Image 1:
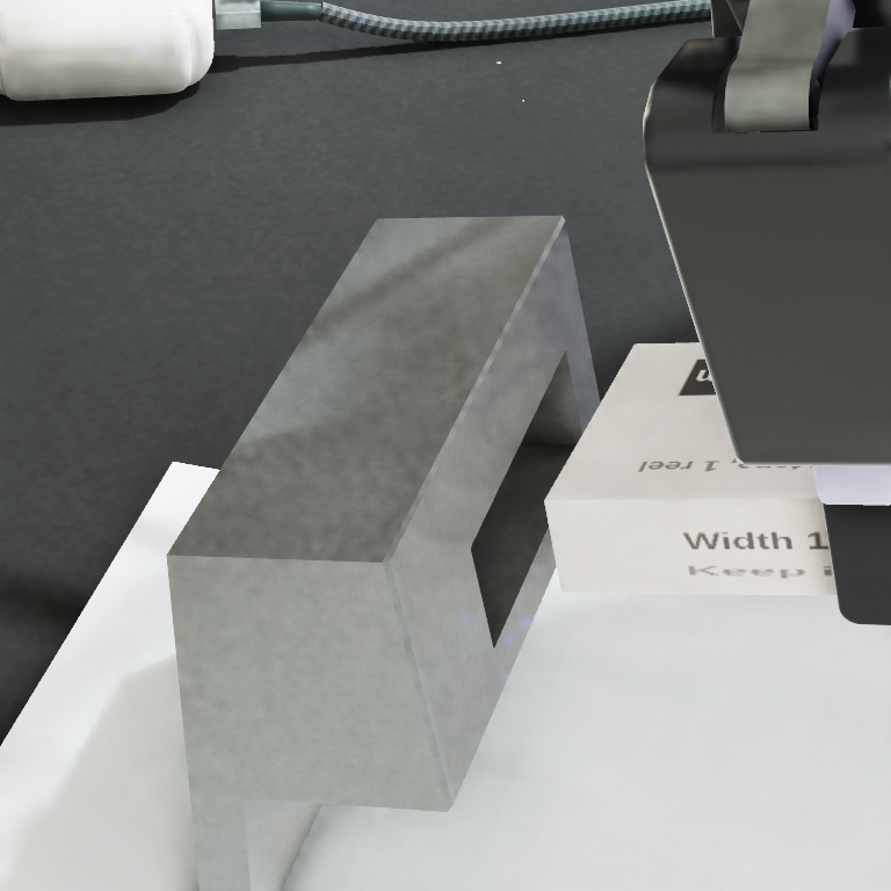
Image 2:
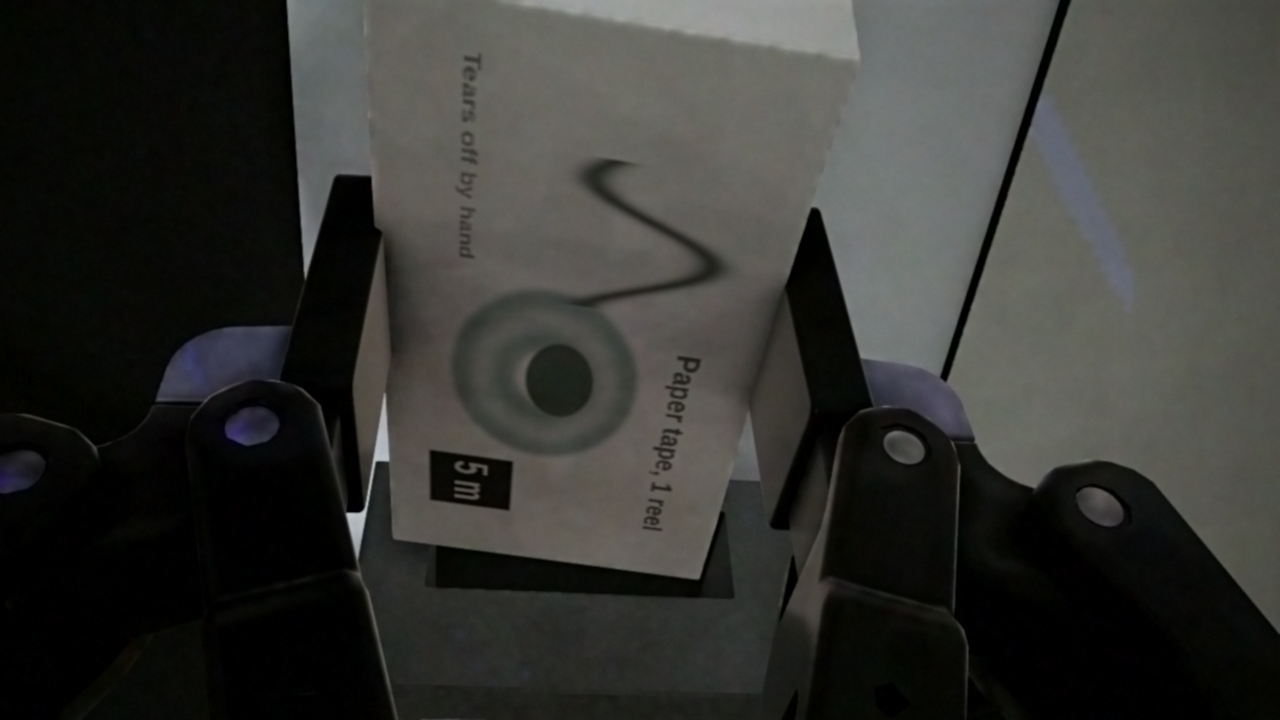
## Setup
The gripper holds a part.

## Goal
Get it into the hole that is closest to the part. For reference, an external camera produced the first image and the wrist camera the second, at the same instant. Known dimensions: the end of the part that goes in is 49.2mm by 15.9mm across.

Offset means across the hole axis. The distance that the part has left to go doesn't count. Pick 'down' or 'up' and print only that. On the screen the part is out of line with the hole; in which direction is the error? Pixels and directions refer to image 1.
up

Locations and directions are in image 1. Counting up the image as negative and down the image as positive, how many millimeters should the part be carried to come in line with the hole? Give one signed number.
+4.8 mm

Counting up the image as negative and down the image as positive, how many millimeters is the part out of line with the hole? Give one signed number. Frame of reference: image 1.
-4.8 mm

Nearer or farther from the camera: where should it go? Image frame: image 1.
nearer

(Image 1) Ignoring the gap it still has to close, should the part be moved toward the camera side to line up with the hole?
Yes

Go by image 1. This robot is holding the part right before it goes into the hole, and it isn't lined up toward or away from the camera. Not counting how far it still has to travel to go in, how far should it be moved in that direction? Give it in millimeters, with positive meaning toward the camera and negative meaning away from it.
+3.6 mm

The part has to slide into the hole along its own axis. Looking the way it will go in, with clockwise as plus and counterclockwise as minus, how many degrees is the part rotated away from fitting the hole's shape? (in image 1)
+6°

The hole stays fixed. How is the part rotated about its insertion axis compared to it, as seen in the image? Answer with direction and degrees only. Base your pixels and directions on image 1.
clockwise 6 degrees
